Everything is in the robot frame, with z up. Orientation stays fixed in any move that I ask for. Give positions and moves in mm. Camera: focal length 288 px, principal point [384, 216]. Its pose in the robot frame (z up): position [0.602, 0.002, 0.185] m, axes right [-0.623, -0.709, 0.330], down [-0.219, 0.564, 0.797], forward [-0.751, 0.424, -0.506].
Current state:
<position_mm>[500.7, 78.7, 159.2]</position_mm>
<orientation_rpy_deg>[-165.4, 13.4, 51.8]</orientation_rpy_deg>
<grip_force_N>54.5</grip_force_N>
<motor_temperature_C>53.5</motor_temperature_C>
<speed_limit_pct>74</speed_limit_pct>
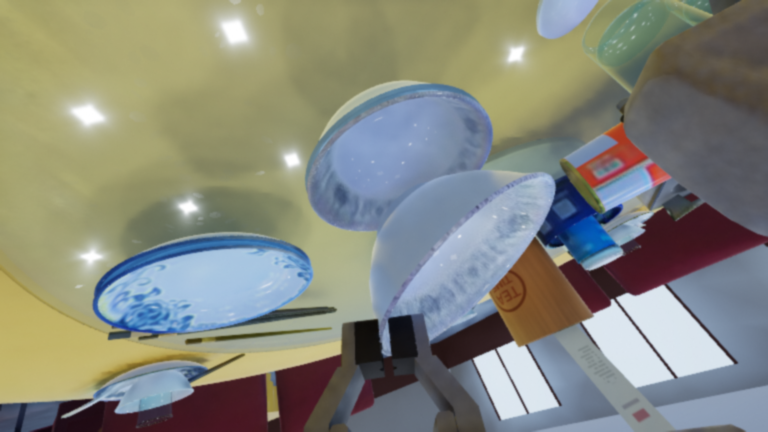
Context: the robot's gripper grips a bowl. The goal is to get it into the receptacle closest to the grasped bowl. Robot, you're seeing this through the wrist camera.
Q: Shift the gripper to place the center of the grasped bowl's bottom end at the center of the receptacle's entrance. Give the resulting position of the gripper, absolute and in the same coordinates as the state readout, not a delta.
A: [503.3, 70.3, 135.9]

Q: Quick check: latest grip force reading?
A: 54.5 N
